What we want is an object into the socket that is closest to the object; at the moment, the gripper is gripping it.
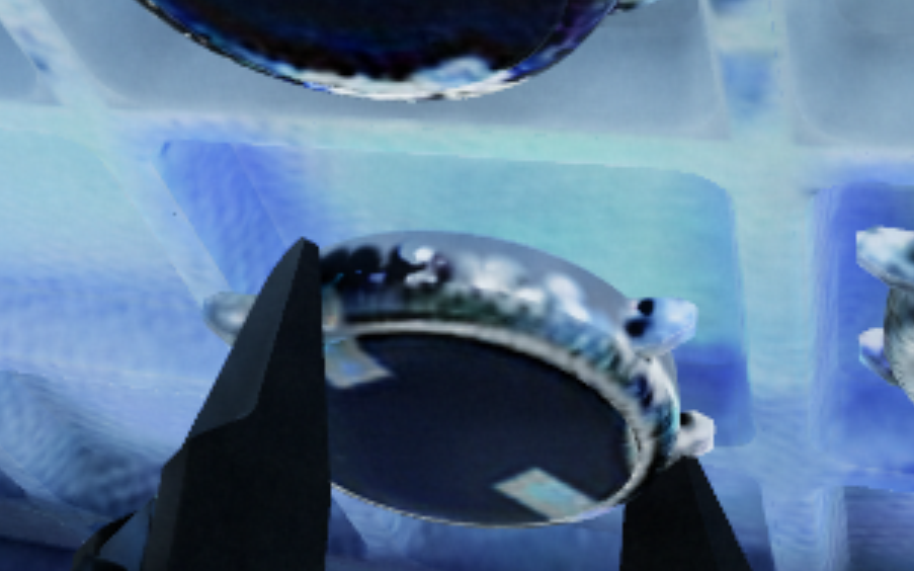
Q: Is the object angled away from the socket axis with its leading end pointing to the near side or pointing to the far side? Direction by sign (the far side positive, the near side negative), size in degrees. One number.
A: 8
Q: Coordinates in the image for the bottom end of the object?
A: [463, 335]
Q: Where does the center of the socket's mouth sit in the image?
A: [470, 307]
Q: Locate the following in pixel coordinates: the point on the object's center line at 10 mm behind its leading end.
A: [452, 419]
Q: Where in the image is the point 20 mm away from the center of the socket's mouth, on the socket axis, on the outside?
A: [433, 485]
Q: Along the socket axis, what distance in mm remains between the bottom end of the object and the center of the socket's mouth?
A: 4 mm
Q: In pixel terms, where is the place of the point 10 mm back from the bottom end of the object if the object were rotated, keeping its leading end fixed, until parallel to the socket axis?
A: [444, 423]
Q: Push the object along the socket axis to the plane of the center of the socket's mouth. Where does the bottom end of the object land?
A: [469, 305]
